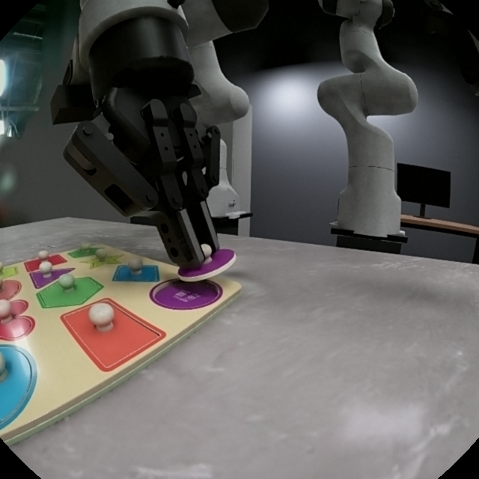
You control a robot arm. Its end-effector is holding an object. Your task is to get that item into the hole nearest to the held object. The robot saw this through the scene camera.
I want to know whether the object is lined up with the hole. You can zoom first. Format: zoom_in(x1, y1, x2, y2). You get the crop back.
zoom_in(120, 180, 300, 360)
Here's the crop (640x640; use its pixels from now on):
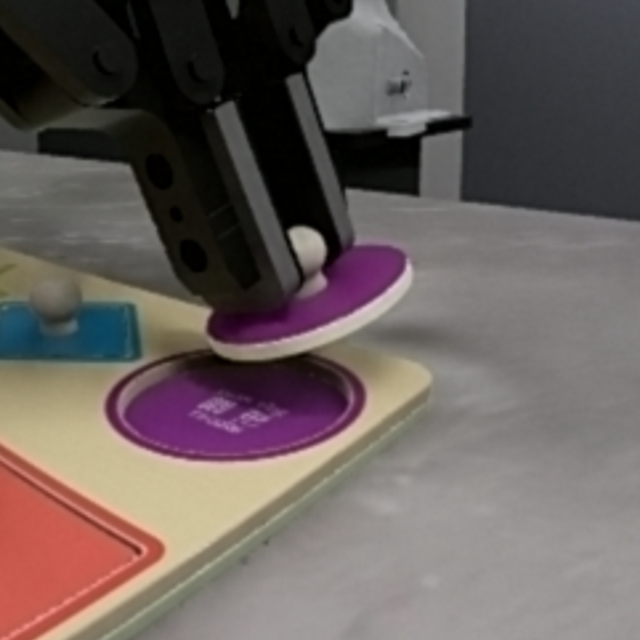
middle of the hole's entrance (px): (234, 395)
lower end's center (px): (310, 304)
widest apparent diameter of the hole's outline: 228 px
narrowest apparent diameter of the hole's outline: 101 px
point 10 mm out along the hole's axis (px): (231, 345)
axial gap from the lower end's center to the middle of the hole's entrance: 13.0 mm
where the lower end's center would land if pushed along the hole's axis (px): (312, 365)
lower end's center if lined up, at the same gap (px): (230, 330)
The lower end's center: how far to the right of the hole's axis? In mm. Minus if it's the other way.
15.4
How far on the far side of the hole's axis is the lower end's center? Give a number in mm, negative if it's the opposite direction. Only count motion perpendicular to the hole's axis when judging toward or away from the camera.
12.9
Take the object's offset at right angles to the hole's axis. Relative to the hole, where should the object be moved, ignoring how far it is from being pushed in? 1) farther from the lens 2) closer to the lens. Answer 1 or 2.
2
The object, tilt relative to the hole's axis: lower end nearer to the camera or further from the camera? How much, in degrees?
1° further
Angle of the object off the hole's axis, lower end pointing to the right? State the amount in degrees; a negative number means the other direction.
18
